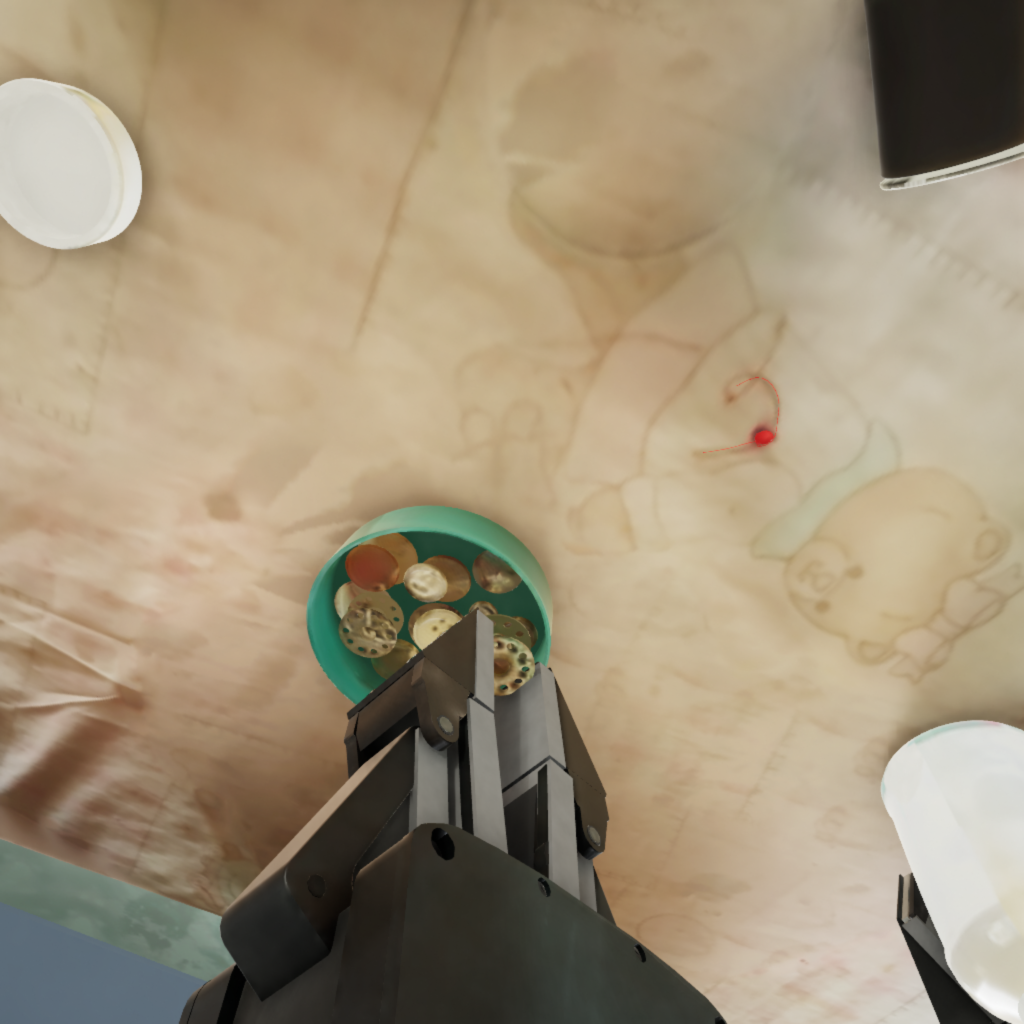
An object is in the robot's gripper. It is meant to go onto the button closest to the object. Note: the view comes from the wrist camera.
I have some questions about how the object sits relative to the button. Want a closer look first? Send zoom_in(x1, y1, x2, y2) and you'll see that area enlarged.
zoom_in(430, 510, 650, 730)
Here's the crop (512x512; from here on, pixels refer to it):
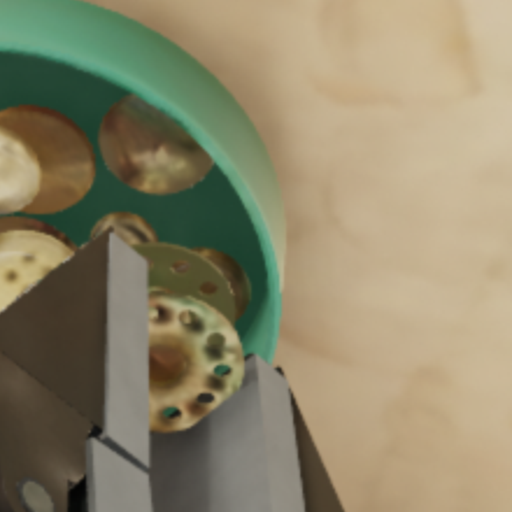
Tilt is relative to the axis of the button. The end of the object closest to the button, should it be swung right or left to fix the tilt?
It should be swung right.
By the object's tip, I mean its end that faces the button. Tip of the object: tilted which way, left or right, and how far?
8° to the left
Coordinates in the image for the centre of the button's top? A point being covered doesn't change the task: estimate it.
[156, 146]
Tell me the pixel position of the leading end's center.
[155, 309]
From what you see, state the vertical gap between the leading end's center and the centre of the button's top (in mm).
39.9 mm
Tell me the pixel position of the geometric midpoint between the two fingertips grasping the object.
[123, 375]
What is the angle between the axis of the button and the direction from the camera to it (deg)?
31°
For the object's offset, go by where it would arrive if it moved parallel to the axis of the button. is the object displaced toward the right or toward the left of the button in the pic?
toward the right
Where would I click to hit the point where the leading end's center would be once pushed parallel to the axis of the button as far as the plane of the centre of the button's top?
[188, 149]
